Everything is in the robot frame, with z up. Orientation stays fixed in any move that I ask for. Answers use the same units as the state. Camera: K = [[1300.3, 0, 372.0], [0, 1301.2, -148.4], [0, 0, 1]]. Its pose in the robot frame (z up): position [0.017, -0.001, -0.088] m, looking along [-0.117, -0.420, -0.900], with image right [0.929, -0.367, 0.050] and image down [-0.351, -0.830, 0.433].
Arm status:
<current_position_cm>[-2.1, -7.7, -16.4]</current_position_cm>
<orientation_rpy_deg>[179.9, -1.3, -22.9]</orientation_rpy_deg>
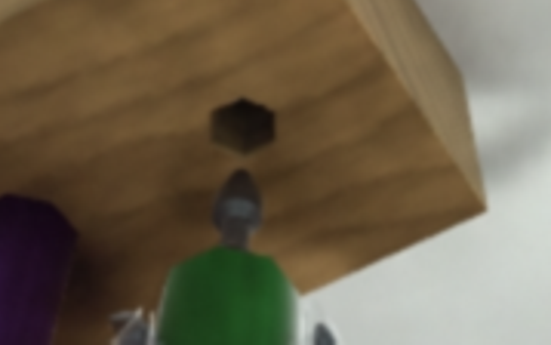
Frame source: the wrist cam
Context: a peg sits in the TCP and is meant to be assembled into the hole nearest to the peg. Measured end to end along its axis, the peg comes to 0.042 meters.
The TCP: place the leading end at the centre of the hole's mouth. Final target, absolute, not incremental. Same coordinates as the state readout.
[-2.0, -7.5, -16.8]

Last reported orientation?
[179.9, -1.3, -22.9]

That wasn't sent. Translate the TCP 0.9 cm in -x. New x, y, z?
[-3.0, -7.7, -16.4]
